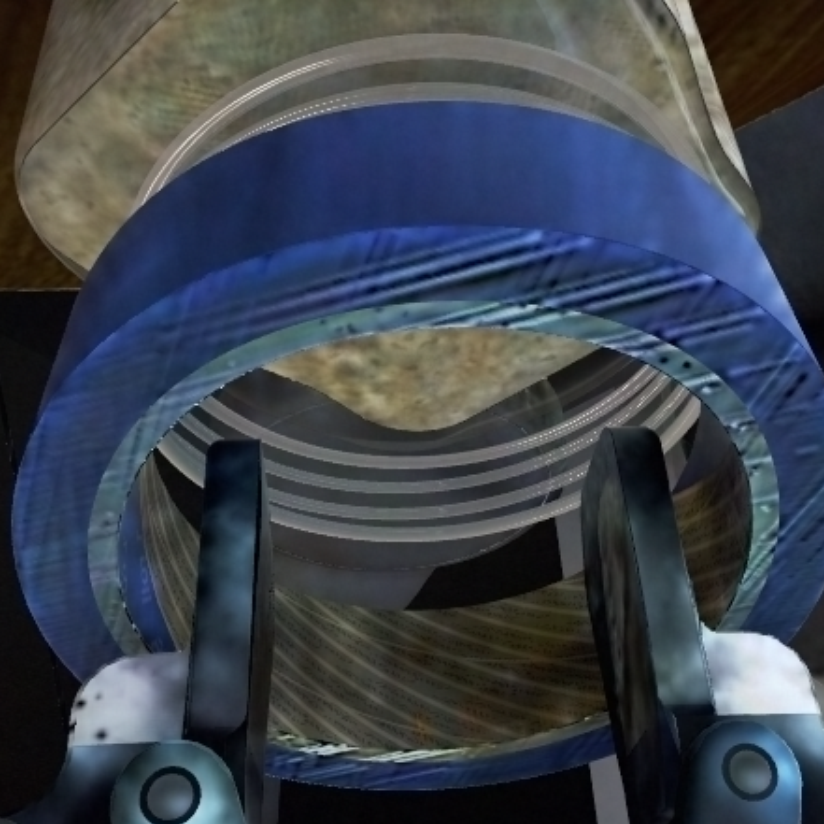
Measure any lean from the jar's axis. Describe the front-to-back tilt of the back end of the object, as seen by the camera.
Leaning toward the camera

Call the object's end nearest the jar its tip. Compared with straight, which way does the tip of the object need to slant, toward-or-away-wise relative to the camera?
Toward the camera

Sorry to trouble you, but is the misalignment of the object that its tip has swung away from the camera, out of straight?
Yes

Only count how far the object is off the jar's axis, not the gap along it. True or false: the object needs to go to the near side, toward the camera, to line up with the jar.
False
